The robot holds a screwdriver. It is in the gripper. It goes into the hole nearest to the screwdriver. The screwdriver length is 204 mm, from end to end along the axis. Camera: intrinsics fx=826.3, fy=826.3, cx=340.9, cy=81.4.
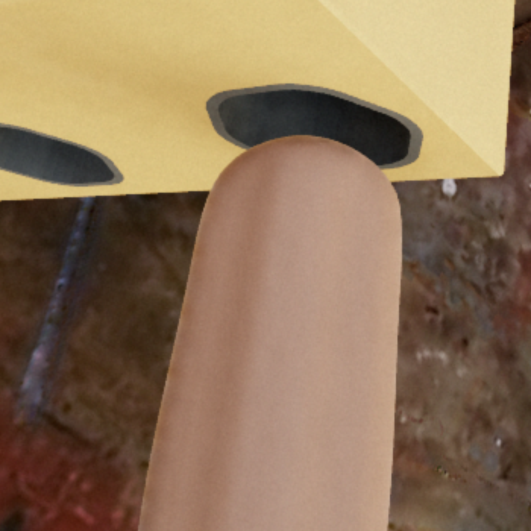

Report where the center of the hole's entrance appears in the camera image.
(314, 132)
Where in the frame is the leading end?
(310, 165)
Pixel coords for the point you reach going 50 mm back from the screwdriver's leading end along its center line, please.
(270, 504)
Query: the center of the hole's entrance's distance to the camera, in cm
13.7 cm
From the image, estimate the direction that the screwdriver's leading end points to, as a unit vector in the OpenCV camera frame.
[0.08, -0.81, 0.58]
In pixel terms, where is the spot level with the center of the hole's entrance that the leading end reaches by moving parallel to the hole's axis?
(316, 133)
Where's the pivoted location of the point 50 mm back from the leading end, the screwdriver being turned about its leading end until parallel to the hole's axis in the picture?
(253, 506)
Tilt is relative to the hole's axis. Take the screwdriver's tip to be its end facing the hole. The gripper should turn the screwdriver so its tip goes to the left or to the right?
So the tip goes to the right.
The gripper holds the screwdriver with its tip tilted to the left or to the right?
The tip is tilted to the left.
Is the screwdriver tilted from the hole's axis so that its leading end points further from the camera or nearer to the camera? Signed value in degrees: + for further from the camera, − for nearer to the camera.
+11
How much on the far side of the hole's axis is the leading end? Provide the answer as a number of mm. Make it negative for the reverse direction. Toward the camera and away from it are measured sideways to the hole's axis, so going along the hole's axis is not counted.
0.0
